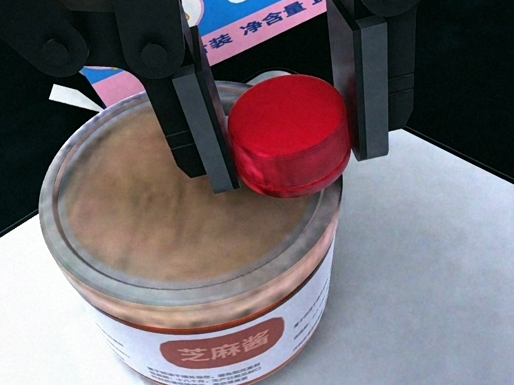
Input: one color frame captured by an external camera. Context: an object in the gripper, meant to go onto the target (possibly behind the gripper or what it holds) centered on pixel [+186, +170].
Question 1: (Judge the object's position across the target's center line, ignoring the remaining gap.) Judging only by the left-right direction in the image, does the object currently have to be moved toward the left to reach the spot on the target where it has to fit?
Yes
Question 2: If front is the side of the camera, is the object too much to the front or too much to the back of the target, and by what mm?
Too much to the front, 3.7 mm.
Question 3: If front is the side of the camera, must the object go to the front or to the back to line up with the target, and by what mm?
To the back, 3.7 mm.
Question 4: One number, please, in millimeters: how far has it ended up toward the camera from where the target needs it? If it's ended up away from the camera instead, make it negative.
+3.7 mm
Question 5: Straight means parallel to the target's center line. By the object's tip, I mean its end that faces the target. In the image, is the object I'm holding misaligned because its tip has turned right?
Yes
